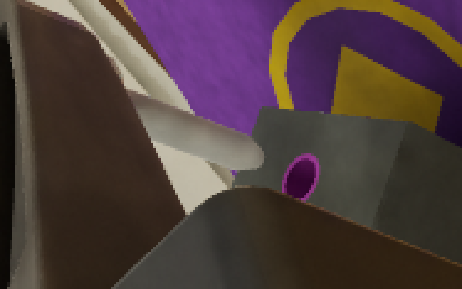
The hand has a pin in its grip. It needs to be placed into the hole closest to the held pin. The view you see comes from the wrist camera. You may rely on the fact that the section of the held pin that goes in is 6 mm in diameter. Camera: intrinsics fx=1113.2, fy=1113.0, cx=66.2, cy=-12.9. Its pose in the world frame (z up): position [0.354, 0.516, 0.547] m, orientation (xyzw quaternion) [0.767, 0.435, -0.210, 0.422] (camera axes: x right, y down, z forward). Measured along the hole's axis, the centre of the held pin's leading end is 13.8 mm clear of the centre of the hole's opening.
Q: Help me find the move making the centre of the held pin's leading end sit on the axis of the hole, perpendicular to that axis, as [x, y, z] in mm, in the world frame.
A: [-1.7, -6.7, -2.5]
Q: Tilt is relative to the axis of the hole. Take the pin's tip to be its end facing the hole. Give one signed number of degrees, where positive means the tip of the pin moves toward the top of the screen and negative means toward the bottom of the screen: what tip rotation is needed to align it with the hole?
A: -5
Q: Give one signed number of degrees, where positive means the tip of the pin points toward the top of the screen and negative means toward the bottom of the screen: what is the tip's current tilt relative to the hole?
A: 5
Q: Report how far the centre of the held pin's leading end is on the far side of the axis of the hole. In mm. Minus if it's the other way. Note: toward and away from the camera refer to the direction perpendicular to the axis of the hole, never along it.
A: -7.3
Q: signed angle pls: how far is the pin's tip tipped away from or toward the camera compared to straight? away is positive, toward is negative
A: +7°
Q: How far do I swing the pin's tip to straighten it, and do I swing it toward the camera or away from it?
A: 7°, toward the camera
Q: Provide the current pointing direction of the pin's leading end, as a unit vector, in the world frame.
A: [0.75, -0.07, -0.66]
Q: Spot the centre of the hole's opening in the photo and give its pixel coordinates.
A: (300, 179)
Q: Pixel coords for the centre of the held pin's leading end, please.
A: (258, 159)
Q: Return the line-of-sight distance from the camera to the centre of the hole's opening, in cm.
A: 19.5 cm
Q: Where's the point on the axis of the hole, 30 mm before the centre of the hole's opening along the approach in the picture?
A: (158, 109)
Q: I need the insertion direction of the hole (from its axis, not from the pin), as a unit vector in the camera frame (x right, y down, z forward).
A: [0.83, 0.44, 0.35]
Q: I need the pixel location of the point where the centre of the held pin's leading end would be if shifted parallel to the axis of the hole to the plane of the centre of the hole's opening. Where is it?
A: (323, 191)
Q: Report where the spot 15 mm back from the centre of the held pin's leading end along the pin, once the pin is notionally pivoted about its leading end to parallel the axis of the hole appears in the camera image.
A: (184, 122)
